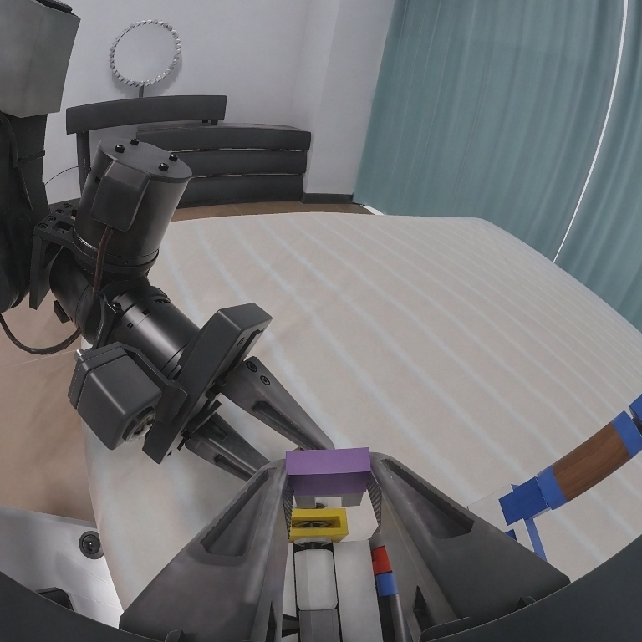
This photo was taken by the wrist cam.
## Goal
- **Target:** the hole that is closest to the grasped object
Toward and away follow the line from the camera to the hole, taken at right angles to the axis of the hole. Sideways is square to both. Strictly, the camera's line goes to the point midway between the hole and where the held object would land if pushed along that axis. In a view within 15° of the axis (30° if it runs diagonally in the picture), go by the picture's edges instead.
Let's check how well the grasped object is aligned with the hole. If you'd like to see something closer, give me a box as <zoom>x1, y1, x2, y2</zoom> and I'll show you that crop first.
<zoom>270, 430, 420, 580</zoom>
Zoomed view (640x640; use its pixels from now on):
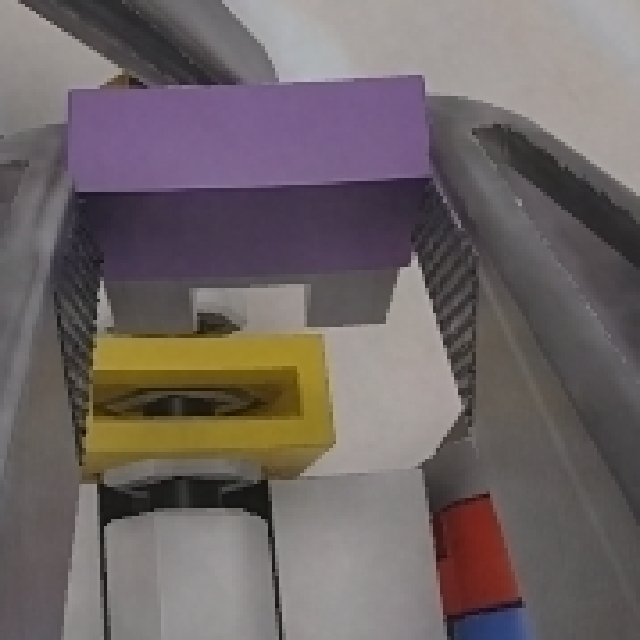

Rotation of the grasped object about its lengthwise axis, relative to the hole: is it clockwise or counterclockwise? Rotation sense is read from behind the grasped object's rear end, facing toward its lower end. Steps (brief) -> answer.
Across its lower end, its midline runs from (128, 325) to (373, 315)
Matched to the hole, that would run from (128, 330) to (372, 310)
So it's rolled about 2° clockwise
Final answer: clockwise

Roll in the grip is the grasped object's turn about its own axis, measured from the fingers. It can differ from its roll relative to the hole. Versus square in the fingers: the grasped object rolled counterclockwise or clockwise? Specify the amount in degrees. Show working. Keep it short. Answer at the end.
Across its lower end, its midline runs from (128, 325) to (373, 315)
Square in the fingers, that would run from (128, 328) to (373, 312)
So it's rolled about 2° clockwise
Final answer: 2° clockwise

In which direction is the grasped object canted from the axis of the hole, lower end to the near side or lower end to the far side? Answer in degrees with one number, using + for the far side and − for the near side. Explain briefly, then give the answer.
Lower end at (250, 322)
30 mm back along its center line: (249, 205)
If it were straight, that would be at (329, 198)
The difference has a component of 41.1 px to the near side
At about 11.86 px/mm, that's 41.1 / 11.86 = 3.5 mm
Its rear end leans asin(3.5 / 30) = 7° that way, so its lower end points to the far side
Final answer: 7

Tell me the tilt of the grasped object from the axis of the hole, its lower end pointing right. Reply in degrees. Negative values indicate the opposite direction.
9

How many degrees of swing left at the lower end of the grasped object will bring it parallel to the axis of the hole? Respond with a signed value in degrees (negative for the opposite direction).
9

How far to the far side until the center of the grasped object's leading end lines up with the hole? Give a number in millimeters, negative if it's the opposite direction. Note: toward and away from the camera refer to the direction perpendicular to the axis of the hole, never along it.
3.4
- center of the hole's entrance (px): (197, 395)
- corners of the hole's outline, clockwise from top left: (91, 370), (298, 368), (303, 416), (92, 420)
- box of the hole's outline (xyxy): [91, 368, 303, 420]
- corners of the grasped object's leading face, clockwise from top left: (128, 312), (372, 302), (374, 328), (128, 339)
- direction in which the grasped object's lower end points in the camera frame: [0.02, 0.78, 0.63]
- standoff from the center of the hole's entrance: 38.6 mm
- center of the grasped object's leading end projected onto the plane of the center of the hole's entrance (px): (186, 419)
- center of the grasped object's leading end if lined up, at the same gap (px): (263, 292)
